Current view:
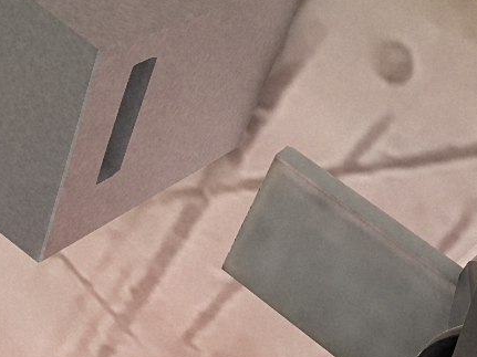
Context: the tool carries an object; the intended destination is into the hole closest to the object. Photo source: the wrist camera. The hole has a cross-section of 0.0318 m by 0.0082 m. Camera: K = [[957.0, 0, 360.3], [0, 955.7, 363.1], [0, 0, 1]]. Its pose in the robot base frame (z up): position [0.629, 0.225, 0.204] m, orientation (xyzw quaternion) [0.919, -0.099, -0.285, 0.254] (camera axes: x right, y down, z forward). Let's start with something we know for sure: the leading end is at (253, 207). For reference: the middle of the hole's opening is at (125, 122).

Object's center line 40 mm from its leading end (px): (410, 322)
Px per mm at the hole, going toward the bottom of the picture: 4.8
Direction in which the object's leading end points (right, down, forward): [-0.80, -0.60, 0.08]
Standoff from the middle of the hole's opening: 33.5 mm
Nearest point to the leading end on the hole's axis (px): (249, 218)
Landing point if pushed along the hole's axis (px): (127, 111)

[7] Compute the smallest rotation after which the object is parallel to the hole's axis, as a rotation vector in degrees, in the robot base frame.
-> [-1, -1, -1]

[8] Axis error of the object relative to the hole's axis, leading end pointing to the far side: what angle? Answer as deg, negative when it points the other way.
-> 0

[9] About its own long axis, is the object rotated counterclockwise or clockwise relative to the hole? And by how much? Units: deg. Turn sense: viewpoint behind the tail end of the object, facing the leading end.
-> Clockwise, 3 deg

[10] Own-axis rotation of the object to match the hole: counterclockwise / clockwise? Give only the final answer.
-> Counterclockwise

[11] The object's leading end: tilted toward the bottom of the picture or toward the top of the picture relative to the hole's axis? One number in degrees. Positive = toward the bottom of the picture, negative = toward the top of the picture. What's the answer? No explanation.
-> 1

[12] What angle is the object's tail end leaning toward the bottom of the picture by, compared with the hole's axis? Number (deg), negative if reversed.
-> -1

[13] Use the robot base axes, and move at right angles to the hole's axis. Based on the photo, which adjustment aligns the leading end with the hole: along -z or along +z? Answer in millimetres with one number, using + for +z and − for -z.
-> -0.3

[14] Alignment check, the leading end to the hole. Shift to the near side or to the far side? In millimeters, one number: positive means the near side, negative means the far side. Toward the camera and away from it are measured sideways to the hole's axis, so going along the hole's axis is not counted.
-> -2.4

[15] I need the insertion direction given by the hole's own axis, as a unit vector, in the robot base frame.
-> [-0.66, 0.75, 0.00]
